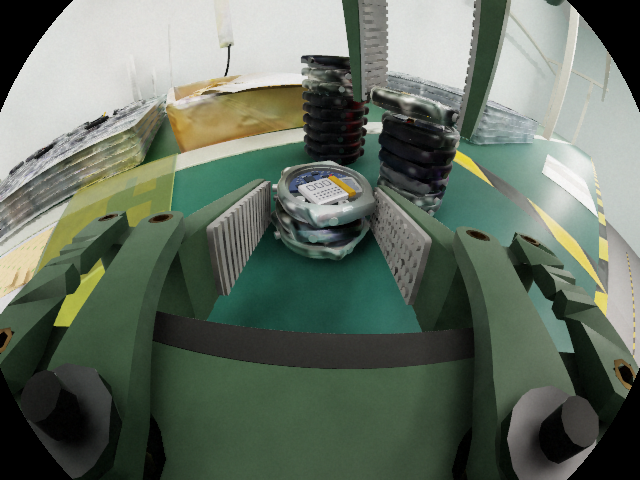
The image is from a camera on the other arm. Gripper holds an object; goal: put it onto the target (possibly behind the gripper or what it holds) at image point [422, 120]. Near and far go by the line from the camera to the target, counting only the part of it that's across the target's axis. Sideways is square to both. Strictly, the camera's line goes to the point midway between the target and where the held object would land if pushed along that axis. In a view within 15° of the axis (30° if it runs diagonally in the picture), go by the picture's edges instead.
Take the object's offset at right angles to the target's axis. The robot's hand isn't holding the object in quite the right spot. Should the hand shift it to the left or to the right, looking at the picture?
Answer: It should shift it to the right.

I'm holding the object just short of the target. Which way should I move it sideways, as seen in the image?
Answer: Right.

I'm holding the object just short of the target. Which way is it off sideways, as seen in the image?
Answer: Left.

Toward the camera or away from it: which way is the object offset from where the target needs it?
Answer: Toward

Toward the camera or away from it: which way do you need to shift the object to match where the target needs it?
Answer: Away

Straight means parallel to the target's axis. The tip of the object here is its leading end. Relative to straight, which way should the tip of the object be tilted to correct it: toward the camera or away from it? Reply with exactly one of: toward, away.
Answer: away
